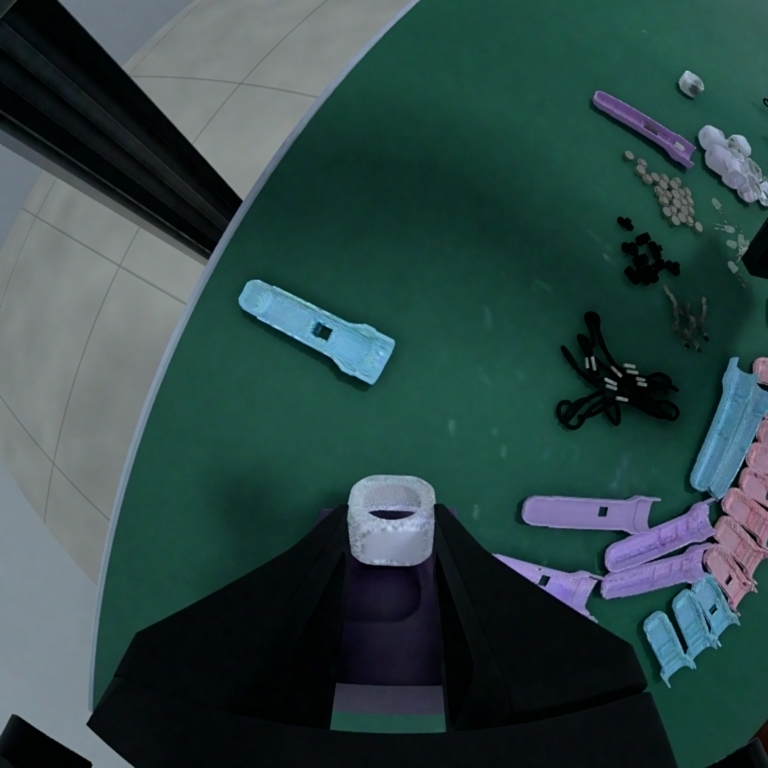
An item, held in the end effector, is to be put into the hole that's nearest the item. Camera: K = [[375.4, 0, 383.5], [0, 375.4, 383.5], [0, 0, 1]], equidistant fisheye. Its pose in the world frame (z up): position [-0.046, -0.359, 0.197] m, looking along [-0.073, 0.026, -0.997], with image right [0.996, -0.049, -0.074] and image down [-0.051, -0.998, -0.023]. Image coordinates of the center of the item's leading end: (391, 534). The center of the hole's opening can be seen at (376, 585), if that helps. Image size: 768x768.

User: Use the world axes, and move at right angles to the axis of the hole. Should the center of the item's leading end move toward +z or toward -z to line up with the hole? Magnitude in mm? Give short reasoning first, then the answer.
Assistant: Move to the right ≈ -6.9 mm, along [0.99, 0.06, -0.12]
Move away from the viewer ≈ -8.9 mm, along [-0.14, 0.42, -0.90]
z: -6.9 × -0.12 + -8.9 × -0.9 = 8.8 mm
So: 8.8 mm +z
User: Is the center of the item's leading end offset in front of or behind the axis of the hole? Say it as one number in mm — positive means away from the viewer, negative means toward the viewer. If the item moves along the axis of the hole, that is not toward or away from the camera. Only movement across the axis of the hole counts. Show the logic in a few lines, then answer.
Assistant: Leading end at (391, 534), hole at (376, 585)
Gap along the axis ≈ 15.3 mm
Pushed straight in, it lands at (394, 563)
Its miss has a component of 19.7 px away from the viewer
Scale that way ≈ 2.23 px/mm
Offset = 19.7 / 2.23 = 8.8 mm
So: 8.8
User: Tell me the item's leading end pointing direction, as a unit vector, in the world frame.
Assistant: [-0.06, -0.91, -0.41]
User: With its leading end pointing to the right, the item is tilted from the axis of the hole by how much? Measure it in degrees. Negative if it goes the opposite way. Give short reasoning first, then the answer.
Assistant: Leading end at (391, 534)
10 mm back along its center line: (391, 512)
If it were straight, that would be at (389, 512)
The difference has a component of 2.1 px to the right
At about 3.25 px/mm, that's 2.1 / 3.25 = 0.6 mm
Its back end leans asin(0.6 / 10) = 3° that way, so its leading end points to the left
So: -3
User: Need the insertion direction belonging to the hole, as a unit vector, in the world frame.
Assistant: [0.00, -0.91, -0.42]
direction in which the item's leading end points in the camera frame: [0.01, 0.92, 0.39]
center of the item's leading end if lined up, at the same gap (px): (372, 557)
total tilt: 4°
